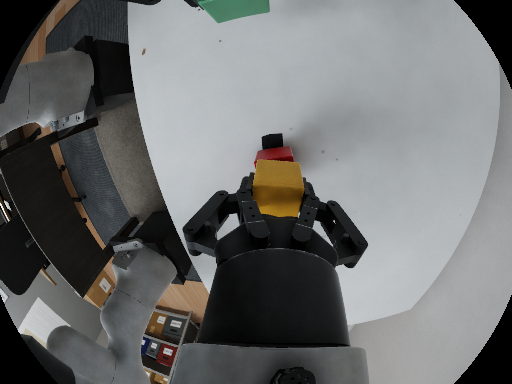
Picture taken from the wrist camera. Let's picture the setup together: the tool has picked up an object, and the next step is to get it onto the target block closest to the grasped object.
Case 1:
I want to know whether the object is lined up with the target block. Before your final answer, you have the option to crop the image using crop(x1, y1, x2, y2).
crop(220, 130, 320, 230)
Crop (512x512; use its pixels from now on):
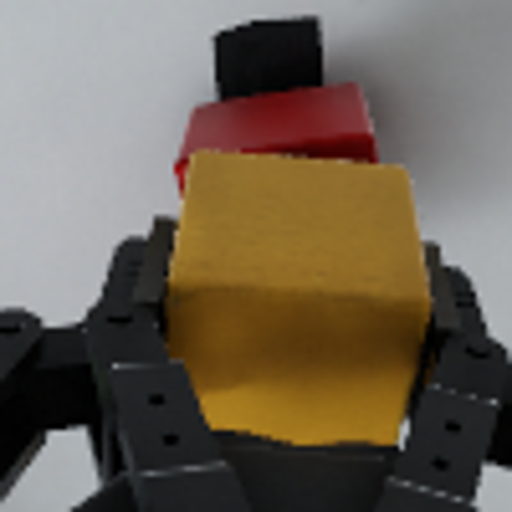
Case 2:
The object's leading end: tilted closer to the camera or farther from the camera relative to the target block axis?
closer
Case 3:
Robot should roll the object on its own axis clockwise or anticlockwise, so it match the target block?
anticlockwise
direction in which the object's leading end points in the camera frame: [0.10, -0.65, 0.76]
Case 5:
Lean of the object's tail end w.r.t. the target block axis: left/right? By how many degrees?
left, 1°
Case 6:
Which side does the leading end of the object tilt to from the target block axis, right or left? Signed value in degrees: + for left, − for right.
-1
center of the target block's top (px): (288, 242)
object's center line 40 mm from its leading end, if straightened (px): (292, 331)
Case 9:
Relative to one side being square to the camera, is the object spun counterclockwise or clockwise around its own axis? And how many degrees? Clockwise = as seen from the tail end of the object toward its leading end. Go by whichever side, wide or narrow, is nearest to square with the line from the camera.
clockwise, 4°
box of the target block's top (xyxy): [172, 135, 395, 340]
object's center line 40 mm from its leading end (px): (289, 363)
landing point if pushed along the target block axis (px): (291, 228)
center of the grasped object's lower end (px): (291, 242)
